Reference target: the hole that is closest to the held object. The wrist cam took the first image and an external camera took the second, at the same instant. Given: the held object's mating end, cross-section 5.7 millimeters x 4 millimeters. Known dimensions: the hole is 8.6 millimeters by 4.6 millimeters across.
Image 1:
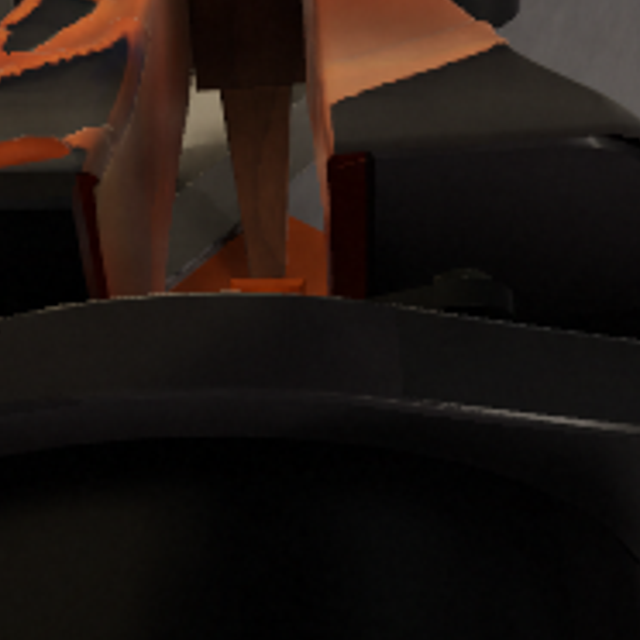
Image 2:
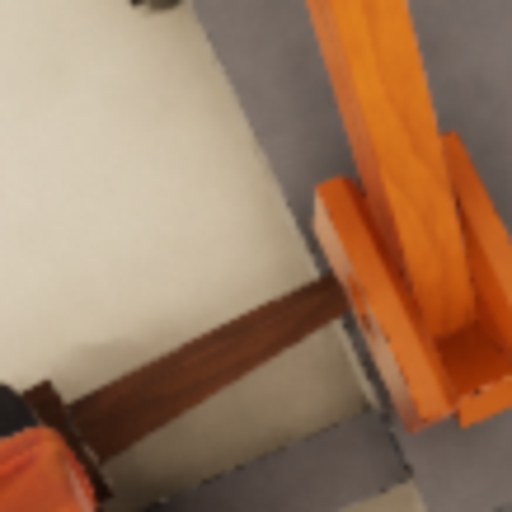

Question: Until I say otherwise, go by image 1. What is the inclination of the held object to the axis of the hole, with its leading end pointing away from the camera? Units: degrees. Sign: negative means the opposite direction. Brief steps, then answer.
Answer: Leading end at (267, 268)
30 mm back along its center line: (257, 115)
If it were straight, that would be at (258, 96)
The difference has a component of 16.7 px toward the camera
At about 4.72 px/mm, that's 16.7 / 4.72 = 3.5 mm
Its rear end leans asin(3.5 / 30) = 7° that way, so its leading end points away from the camera
Final answer: 7
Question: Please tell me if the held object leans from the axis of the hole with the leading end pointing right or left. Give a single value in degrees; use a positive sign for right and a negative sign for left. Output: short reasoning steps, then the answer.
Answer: Leading end at (267, 268)
30 mm back along its center line: (257, 115)
If it were straight, that would be at (258, 96)
The difference has a component of 1.7 px left
At about 7.98 px/mm, that's 1.7 / 7.98 = 0.2 mm
Its rear end leans asin(0.2 / 30) = 0° that way
Final answer: 0
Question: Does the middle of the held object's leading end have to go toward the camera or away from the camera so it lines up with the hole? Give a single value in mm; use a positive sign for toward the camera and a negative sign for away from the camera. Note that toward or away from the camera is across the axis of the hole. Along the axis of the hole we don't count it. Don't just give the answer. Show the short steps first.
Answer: Image 1: leading end at (267, 268), hole at (268, 294)
Image 2: leading end at (341, 290), hole at (360, 303)
Let g be the gap along the axis, d the offset away from image 1's camera, and s the offset to the right in image 1
s ≈ 0.1 mm
In image 1 it looks 3.7 mm out along the axis: 0.72 g + 0.7 d = 3.7
In image 2 it looks 1.6 mm out along the axis: 0.99 g + 0.09 d - 0.07 s = 1.6
Solving: g = 1.3 mm, d = 4.0 mm
Final answer: 4.0
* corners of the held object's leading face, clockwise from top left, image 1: (249, 258), (284, 255), (286, 277), (250, 280)
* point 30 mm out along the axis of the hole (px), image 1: (259, 123)
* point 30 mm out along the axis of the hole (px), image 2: (154, 397)
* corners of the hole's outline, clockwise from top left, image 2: (346, 269), (359, 290), (374, 337), (361, 315)
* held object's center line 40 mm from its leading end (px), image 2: (81, 436)
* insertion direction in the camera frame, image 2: [0.91, -0.42, -0.02]
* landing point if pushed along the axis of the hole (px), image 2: (349, 286)
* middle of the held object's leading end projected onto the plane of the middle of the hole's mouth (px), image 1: (267, 274)
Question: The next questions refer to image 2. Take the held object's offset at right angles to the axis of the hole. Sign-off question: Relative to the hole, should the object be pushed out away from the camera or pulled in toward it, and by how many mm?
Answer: In toward the camera, 3.1 mm
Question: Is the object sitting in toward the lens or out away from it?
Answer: out
